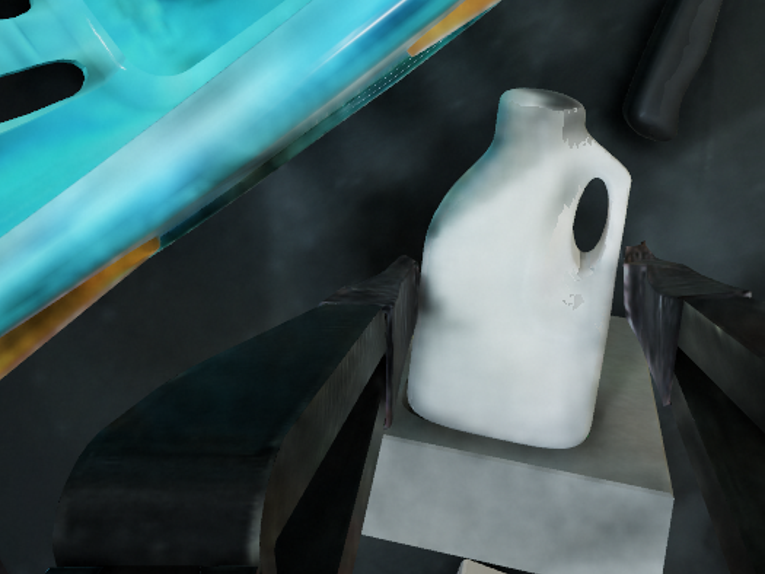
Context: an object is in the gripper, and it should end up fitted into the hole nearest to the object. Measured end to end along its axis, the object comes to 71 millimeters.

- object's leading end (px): [500, 397]
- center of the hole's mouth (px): [498, 393]
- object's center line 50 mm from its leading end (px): [530, 192]
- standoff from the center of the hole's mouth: 1.2 mm
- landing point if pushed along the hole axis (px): [499, 402]
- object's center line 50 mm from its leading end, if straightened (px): [527, 185]
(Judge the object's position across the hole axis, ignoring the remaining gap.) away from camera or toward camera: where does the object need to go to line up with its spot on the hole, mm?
away from camera, 3.6 mm
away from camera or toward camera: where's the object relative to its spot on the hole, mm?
toward camera, 3.6 mm
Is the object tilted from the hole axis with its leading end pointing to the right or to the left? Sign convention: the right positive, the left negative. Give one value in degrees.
-1
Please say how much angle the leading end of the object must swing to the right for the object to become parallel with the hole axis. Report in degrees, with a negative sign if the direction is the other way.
1
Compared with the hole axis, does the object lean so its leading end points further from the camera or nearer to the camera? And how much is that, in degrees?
further, 5°
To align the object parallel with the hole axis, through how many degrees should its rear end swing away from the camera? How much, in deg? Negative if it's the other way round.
5
